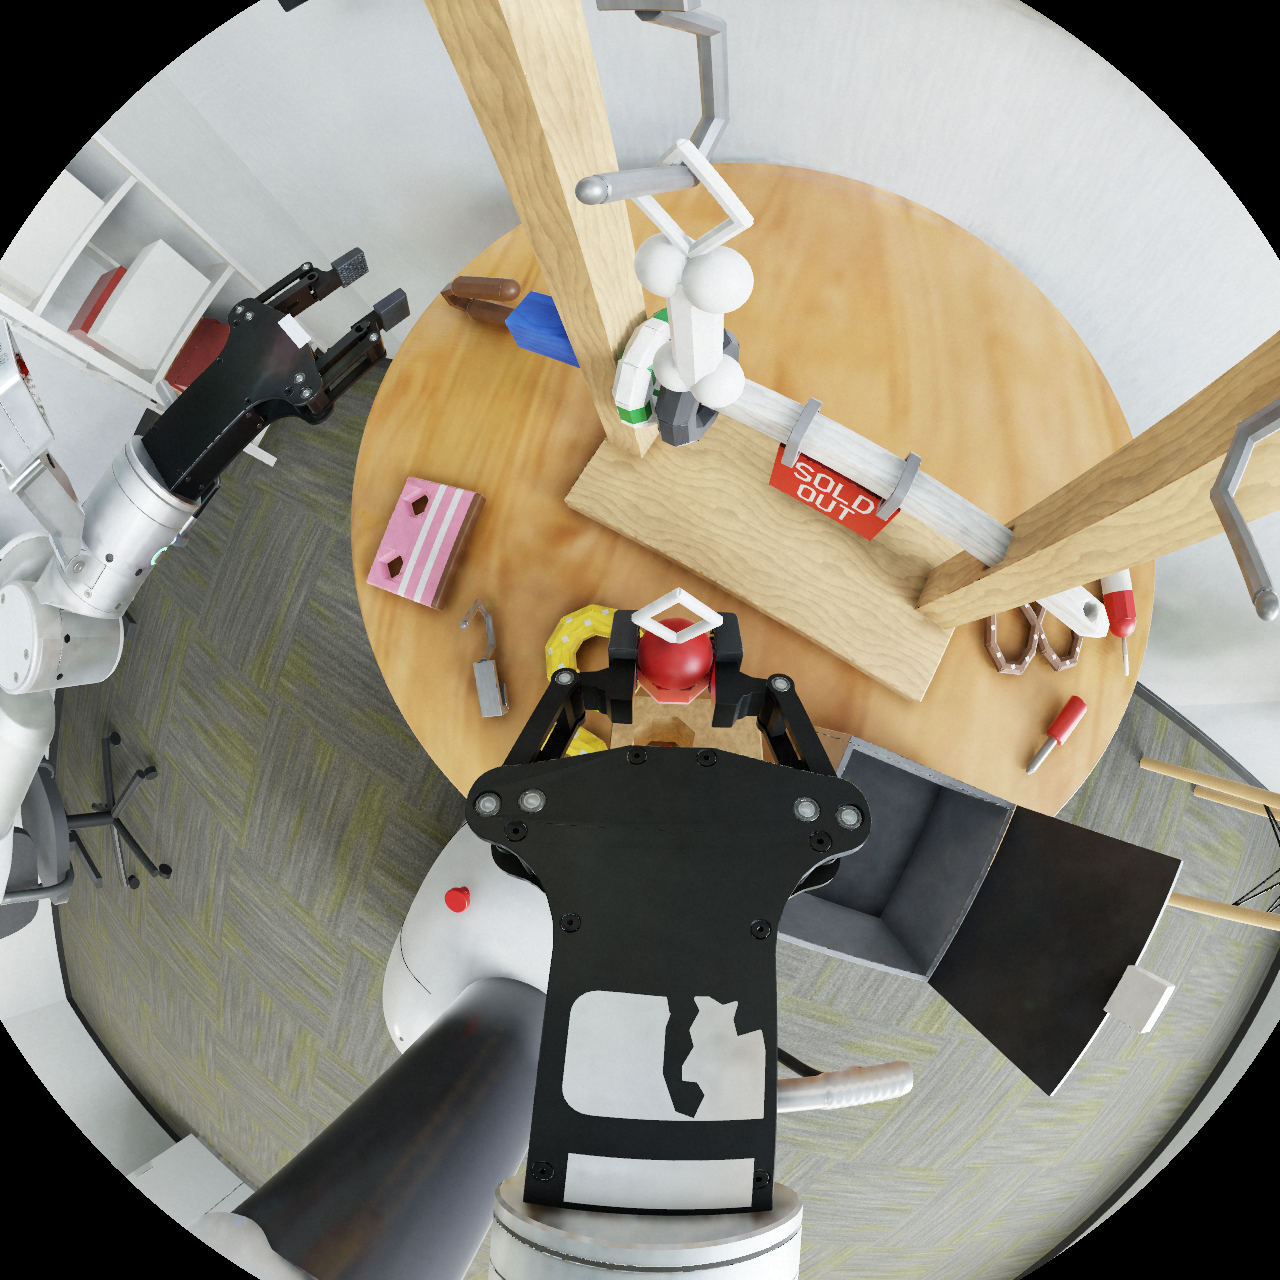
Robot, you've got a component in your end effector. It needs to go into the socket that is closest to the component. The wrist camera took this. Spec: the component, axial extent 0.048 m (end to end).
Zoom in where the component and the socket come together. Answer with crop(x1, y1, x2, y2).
crop(490, 500, 820, 830)
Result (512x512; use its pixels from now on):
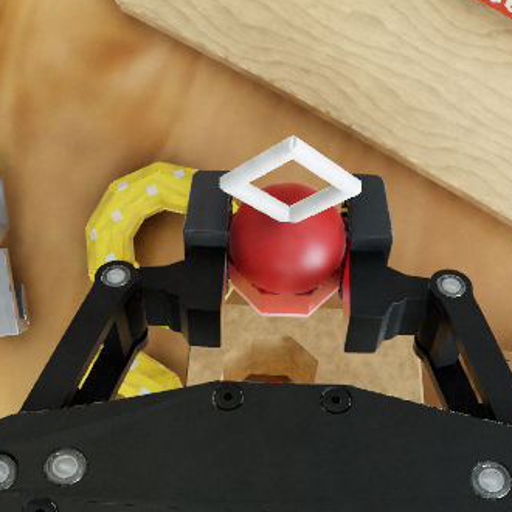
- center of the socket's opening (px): (269, 376)
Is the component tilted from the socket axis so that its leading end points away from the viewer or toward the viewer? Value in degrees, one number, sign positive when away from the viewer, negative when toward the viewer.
16
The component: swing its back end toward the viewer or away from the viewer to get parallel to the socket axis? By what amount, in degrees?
away, 16 degrees
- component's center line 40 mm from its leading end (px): (291, 169)
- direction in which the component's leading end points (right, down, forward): [0.04, 0.43, 0.90]
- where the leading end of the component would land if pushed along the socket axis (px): (278, 359)
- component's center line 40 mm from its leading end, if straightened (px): (296, 116)
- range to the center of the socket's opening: 19.0 cm
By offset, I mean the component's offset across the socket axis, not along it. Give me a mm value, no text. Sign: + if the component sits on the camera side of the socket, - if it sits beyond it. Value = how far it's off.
-5
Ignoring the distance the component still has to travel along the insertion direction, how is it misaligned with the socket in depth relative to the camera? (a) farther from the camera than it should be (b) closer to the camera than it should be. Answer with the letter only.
a
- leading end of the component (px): (285, 265)
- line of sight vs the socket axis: 30 degrees
